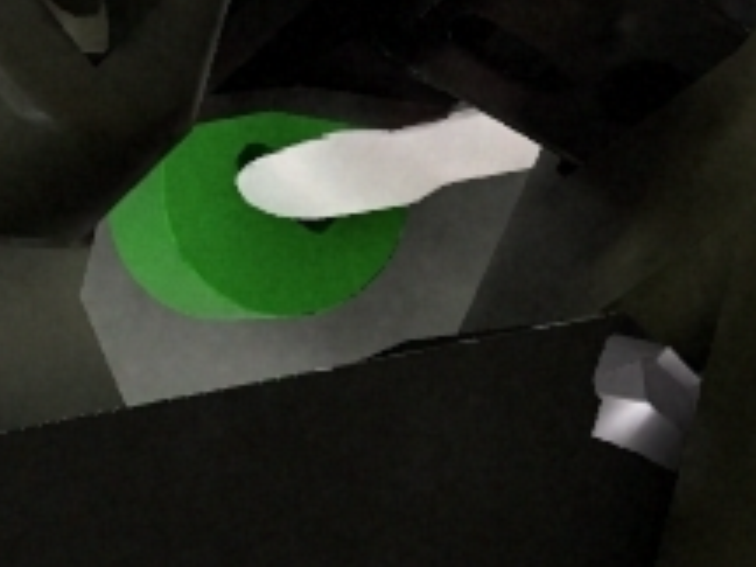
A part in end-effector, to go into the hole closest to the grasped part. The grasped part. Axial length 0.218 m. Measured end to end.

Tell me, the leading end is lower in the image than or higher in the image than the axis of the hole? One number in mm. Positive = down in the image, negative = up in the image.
0
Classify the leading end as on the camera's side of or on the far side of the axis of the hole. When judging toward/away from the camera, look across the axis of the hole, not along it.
camera's side
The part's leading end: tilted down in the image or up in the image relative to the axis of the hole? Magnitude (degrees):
0.3° down
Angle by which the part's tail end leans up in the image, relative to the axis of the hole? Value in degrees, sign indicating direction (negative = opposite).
0.3
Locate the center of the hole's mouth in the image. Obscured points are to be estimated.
[288, 185]
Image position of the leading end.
[251, 197]
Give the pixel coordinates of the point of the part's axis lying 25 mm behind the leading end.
[293, 185]
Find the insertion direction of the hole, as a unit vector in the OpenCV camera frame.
[-0.31, 0.16, 0.94]
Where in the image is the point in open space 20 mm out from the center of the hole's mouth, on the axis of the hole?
[323, 176]
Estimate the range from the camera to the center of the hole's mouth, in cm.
33.6 cm
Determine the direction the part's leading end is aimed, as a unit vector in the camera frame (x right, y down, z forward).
[-0.31, 0.16, 0.94]
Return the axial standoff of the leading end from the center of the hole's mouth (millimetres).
2
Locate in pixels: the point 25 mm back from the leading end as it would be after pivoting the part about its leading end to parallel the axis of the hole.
[293, 186]
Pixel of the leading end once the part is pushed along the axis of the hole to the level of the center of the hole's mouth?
[247, 198]
